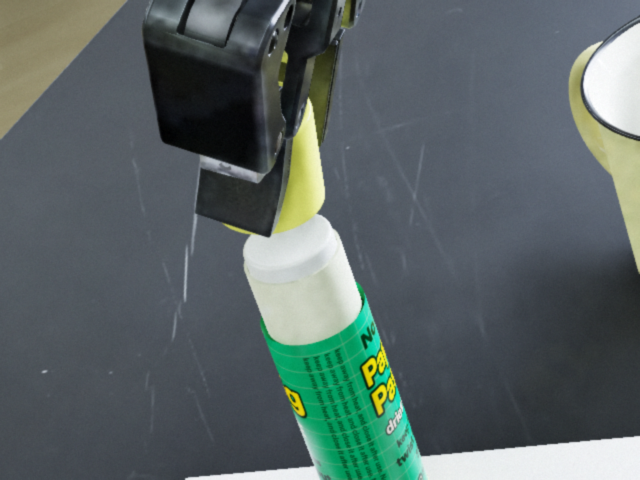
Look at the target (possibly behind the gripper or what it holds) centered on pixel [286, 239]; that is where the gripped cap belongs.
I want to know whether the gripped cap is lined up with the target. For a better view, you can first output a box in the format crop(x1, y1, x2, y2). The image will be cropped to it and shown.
crop(170, 140, 360, 330)
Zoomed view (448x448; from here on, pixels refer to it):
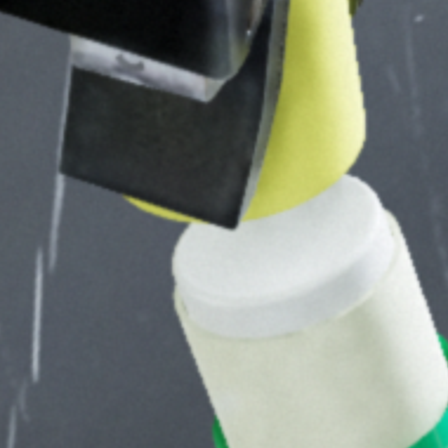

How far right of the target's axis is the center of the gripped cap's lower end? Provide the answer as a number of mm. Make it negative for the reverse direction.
-0.7

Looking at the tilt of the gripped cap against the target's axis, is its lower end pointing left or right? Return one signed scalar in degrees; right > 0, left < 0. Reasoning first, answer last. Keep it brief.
Lower end at [233, 139]
10 mm back along its center line: [222, 70]
If it were straight, that would be at [207, 68]
The difference has a component of 13.2 px right
At about 8.88 px/mm, that's 13.2 / 8.88 = 1.5 mm
Its top leans asin(1.5 / 10) = 9° that way, so its lower end points left
Answer: -9

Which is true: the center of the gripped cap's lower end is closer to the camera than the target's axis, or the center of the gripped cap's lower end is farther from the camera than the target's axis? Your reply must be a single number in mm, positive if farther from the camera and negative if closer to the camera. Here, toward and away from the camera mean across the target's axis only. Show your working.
Lower end at [233, 139], target at [274, 233]
Gap along the axis ≈ 7.0 mm
Pushed straight on, it lands at [251, 188]
Its miss has a component of 50.3 px farther from the camera
Scale that way ≈ 4.75 px/mm
Offset = 50.3 / 4.75 = 10.6 mm
Answer: 10.6

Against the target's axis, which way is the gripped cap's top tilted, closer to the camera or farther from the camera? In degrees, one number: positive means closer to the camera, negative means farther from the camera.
7

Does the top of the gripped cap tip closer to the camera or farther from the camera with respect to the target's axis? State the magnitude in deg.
7 deg closer

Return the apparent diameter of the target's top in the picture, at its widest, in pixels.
216

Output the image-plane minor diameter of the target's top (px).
118

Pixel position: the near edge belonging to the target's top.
[296, 291]

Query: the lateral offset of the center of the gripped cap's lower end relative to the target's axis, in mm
10.6
